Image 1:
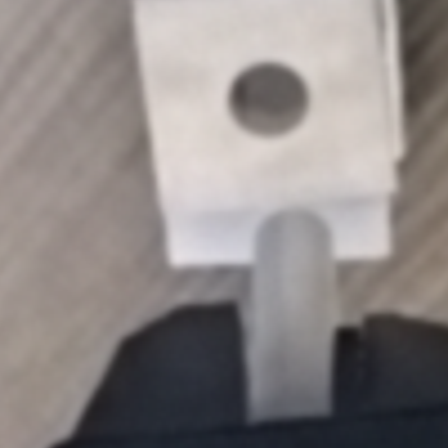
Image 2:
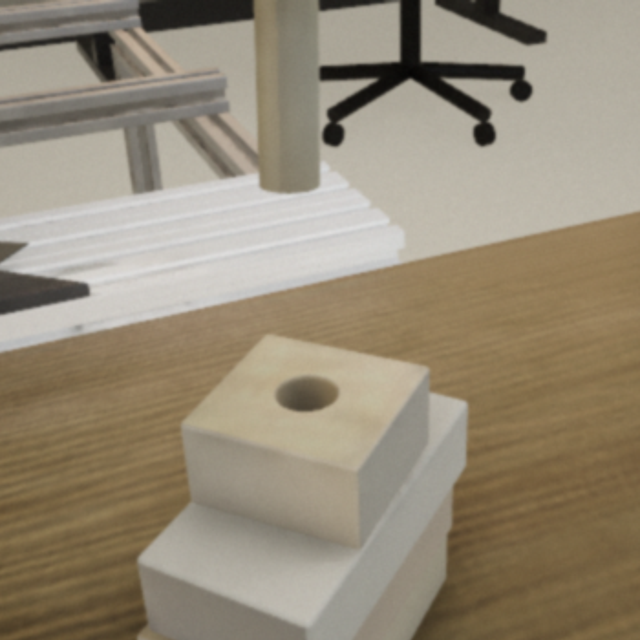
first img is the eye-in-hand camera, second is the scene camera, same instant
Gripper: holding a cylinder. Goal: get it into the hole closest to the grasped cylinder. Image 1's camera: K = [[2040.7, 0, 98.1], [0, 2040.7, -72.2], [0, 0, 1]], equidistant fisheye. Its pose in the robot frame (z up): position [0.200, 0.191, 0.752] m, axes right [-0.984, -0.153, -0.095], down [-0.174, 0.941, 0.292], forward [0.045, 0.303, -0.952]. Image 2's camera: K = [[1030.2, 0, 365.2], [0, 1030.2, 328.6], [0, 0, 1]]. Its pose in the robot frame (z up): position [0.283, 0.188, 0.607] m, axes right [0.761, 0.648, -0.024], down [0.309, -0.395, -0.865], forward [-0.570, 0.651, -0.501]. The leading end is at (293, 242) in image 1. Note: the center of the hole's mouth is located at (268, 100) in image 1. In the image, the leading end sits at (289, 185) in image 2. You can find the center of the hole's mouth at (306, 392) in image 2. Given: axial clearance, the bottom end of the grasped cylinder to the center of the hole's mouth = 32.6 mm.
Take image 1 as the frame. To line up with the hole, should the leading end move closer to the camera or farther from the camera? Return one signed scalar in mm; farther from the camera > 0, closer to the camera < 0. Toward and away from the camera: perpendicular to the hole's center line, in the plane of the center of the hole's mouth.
-3.5

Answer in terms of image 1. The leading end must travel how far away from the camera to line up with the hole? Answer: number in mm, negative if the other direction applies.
-3.5

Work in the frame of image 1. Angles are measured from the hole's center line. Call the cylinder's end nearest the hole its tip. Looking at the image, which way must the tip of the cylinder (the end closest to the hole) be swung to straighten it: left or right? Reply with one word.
right

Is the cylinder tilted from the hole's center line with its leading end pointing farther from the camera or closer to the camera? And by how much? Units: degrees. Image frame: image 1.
7 deg closer

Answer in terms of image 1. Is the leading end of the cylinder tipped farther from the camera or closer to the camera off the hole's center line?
Closer

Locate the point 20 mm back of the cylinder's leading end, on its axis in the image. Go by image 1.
(297, 349)

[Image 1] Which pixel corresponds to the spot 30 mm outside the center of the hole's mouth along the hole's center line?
(263, 202)

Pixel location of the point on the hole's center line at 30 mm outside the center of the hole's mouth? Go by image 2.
(295, 215)

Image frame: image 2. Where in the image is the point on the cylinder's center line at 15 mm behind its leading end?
(287, 79)

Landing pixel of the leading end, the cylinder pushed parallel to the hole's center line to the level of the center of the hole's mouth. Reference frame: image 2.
(302, 376)

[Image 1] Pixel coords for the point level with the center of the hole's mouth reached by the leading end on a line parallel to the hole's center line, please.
(295, 128)
